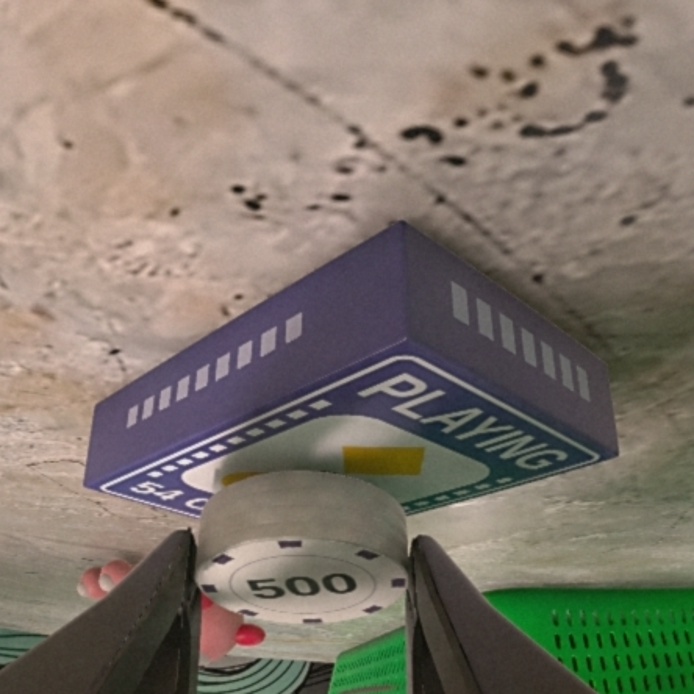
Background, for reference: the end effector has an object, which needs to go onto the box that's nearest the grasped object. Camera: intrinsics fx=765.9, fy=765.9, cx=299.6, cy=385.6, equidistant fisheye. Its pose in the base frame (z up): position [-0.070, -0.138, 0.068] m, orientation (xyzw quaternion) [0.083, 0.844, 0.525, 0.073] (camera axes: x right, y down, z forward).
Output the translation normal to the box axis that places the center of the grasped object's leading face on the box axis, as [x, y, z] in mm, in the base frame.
[-6.7, -6.1, 0.0]
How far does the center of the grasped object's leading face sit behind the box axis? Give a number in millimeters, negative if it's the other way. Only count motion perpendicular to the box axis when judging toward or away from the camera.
7.3
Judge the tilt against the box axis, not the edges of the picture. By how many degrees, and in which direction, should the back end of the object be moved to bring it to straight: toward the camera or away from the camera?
13°, away from the camera
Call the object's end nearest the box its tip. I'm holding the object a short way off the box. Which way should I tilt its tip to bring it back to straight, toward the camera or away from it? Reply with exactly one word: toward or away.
toward
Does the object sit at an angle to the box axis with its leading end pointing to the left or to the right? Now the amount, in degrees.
Left, 1 degree
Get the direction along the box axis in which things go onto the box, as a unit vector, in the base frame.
[0.00, 0.00, -1.00]
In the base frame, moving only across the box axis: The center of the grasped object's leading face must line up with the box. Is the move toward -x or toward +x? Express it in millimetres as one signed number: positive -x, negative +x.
6.7
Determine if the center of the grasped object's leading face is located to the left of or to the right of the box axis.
Left
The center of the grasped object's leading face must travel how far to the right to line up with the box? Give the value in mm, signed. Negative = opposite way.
5.3
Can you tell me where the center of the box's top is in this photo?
(332, 477)
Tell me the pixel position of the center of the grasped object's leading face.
(303, 524)
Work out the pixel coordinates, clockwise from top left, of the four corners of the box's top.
(79, 487), (409, 337), (622, 458), (294, 545)
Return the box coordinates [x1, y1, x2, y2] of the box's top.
[79, 337, 622, 545]
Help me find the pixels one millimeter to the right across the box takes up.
5.3
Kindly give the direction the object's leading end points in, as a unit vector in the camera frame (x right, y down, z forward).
[0.02, -0.78, 0.62]
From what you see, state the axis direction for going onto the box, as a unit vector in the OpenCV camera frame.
[0.04, -0.90, 0.44]
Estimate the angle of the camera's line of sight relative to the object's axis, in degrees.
62 degrees
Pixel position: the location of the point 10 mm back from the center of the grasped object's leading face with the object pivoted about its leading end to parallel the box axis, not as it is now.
(301, 574)
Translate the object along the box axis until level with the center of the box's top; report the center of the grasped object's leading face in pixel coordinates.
(304, 489)
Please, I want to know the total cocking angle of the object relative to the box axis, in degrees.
13 degrees
